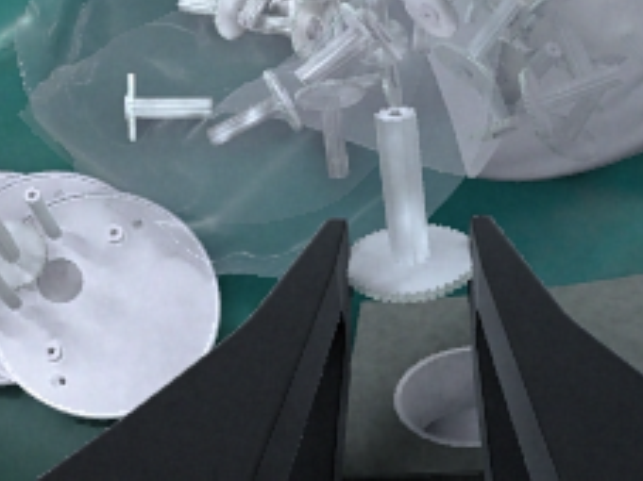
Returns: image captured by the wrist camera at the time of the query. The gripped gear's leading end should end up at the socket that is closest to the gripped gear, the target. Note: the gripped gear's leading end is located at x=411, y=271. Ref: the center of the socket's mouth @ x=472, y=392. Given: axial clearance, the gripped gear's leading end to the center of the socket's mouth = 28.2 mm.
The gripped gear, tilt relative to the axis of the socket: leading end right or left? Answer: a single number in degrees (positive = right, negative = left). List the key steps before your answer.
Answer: Leading end at x=411, y=271
20 mm back along its center line: x=400, y=159
If it were straight, that would be at x=399, y=158
The difference has a component of 0.3 px right
At about 6.82 px/mm, that's 0.3 / 6.82 = 0.0 mm
Its tail end leans asin(0.0 / 20) = 0° that way
Final answer: 0
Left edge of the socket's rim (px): x=400, y=398
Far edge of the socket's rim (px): x=467, y=350
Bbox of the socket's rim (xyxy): [400, 350, 545, 442]
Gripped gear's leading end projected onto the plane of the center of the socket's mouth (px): x=425, y=398
